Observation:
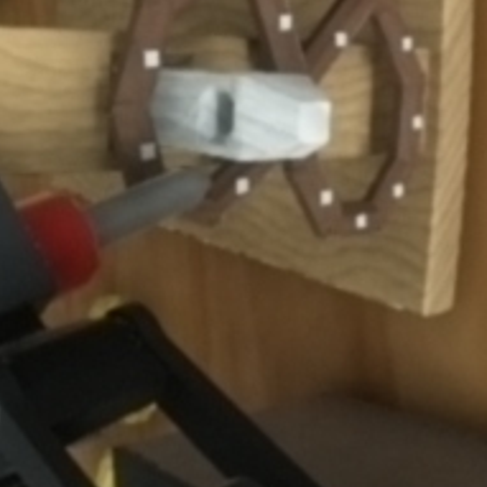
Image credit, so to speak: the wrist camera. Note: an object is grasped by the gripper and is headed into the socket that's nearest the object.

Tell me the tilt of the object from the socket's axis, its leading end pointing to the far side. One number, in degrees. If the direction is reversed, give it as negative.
9
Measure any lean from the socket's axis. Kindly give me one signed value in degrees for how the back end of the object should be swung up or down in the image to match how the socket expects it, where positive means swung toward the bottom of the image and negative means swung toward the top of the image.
-14°
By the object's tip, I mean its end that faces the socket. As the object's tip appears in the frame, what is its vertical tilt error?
Tip tilted up
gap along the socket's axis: 0.002 m
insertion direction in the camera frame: [0.86, -0.01, 0.51]
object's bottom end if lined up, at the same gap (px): (206, 114)
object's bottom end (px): (206, 179)
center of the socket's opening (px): (215, 114)
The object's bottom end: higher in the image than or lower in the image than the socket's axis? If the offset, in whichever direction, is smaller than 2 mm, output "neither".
lower
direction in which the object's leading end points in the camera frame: [0.74, -0.25, 0.63]
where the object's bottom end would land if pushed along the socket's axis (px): (215, 178)
